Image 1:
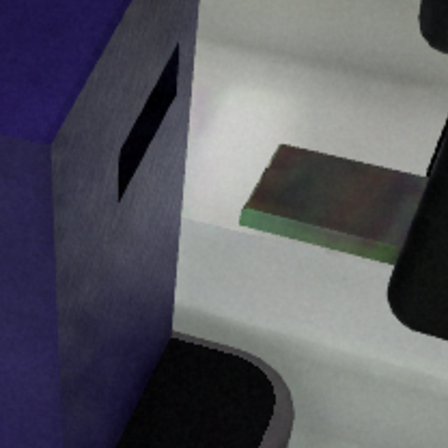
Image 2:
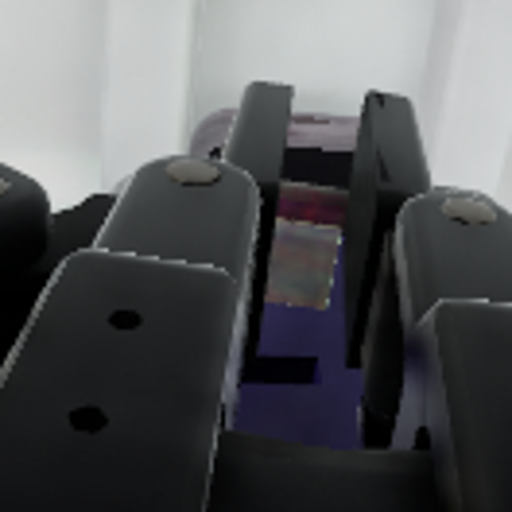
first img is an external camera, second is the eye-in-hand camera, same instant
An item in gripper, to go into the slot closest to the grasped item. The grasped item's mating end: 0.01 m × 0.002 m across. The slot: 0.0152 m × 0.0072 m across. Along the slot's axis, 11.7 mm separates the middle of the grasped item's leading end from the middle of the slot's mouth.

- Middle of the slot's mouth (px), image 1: [148, 122]
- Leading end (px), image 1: [259, 182]
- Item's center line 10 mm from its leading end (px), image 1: [368, 209]
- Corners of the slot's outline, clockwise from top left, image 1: [180, 38], [176, 94], [117, 205], [118, 153]
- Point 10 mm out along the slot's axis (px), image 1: [252, 145]
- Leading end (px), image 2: [294, 303]
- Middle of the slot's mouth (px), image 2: [273, 369]
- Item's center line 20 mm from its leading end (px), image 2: [314, 189]
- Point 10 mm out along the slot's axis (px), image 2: [280, 319]
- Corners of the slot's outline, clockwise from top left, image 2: [225, 353], [317, 357], [322, 385], [227, 382]
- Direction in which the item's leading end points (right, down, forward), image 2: [-0.19, 0.84, 0.51]
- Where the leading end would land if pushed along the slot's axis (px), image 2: [286, 361]
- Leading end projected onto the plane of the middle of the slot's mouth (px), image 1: [139, 154]
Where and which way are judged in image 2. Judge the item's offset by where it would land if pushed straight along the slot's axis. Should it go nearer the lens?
Yes
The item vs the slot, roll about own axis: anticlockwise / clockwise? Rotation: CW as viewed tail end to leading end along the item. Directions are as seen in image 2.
Clockwise
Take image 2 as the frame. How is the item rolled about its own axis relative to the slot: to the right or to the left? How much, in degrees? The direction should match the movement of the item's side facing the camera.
Left, 7 deg
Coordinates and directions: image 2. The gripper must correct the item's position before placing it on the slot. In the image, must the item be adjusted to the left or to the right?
To the left
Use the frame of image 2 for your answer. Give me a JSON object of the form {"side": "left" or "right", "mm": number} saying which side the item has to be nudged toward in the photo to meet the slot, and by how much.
{"side": "left", "mm": 1.8}
